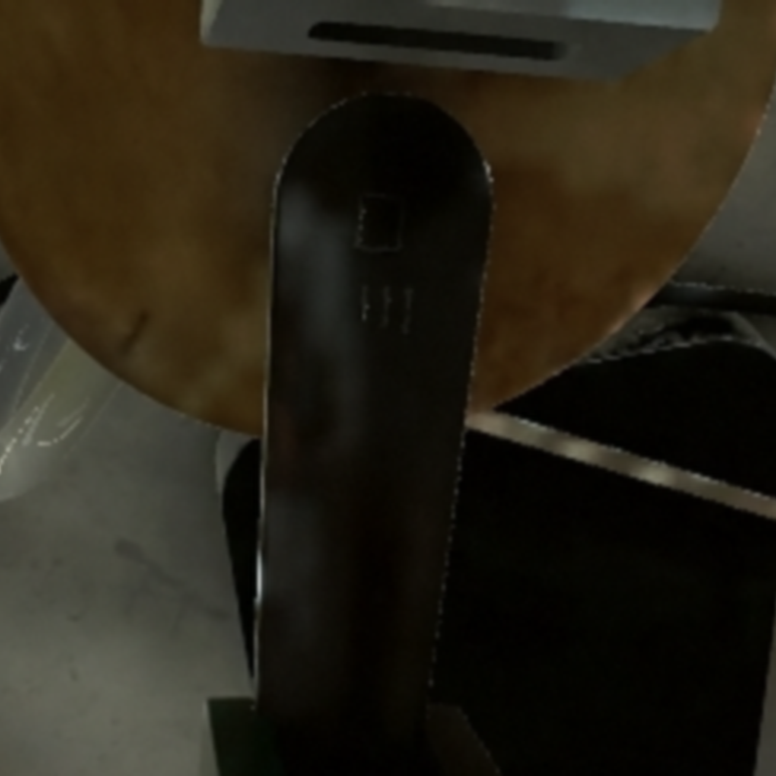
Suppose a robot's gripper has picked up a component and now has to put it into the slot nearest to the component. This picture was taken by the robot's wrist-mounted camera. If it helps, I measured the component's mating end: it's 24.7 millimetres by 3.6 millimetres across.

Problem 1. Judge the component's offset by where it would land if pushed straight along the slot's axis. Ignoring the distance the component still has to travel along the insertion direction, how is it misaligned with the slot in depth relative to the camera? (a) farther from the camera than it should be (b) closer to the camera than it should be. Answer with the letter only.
b
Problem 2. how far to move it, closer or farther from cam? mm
farther, 2.3 mm
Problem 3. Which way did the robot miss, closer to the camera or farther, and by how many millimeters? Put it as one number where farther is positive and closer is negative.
-2.3 mm
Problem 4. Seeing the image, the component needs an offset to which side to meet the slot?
The right
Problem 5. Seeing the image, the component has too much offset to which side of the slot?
The left
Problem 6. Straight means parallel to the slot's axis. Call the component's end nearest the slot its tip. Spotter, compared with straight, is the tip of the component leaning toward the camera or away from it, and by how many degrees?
Away from the camera, 7°
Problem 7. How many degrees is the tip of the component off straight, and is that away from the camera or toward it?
7°, away from the camera
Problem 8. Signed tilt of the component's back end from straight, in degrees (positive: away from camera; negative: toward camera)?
-7°
